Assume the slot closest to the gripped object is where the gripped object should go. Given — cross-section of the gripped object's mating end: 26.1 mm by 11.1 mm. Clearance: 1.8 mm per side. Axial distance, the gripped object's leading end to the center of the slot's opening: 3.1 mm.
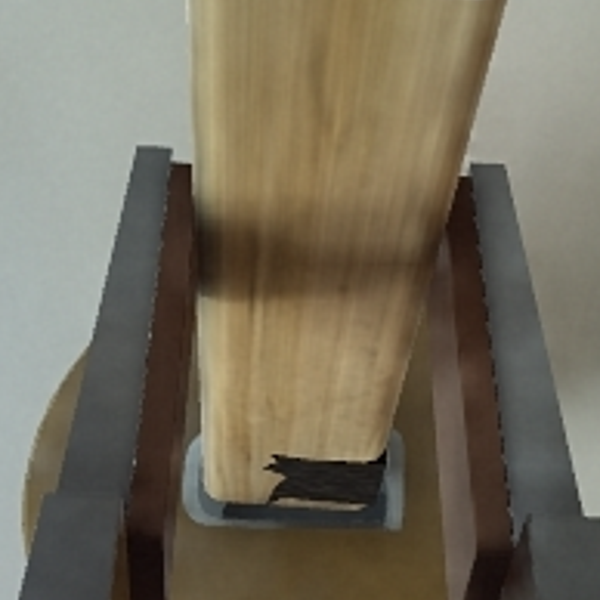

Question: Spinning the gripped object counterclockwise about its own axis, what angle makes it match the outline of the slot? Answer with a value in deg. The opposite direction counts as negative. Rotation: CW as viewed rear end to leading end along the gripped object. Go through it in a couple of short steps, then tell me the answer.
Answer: Across its leading end, its midline runs from [205, 471] to [371, 483]
Matched to the slot, that would run from [205, 471] to [371, 483]
So it's rolled about 0°
So: 0
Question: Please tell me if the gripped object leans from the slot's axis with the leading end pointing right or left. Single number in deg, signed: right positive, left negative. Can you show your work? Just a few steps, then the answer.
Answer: Leading end at [288, 477]
50 mm back along its center line: [306, 322]
If it were straight, that would be at [248, 311]
The difference has a component of 53.5 px right
At about 8.32 px/mm, that's 53.5 / 8.32 = 6.4 mm
Its rear end leans asin(6.4 / 50) = 7° that way, so its leading end points left
So: -7
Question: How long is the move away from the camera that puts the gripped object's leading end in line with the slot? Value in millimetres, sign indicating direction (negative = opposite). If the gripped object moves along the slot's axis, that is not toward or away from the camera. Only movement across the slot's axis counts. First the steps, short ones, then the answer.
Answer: Leading end at [288, 477], slot at [292, 476]
Gap along the axis ≈ 3.1 mm
Pushed straight in, it lands at [290, 485]
Its miss has a component of 8.5 px towards the camera
Scale that way ≈ 5.96 px/mm
Offset = 8.5 / 5.96 = 1.4 mm
So: 1.4
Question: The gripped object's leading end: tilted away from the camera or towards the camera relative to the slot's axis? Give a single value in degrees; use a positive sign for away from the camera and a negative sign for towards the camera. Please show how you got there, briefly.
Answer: Leading end at [288, 477]
50 mm back along its center line: [306, 322]
If it were straight, that would be at [248, 311]
The difference has a component of 22.6 px towards the camera
At about 7.13 px/mm, that's 22.6 / 7.13 = 3.2 mm
Its rear end leans asin(3.2 / 50) = 4° that way, so its leading end points away from the camera
So: 4
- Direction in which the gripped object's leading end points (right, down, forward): [-0.04, 0.50, 0.87]
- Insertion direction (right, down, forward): [0.10, 0.53, 0.84]
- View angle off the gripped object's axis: 22 degrees
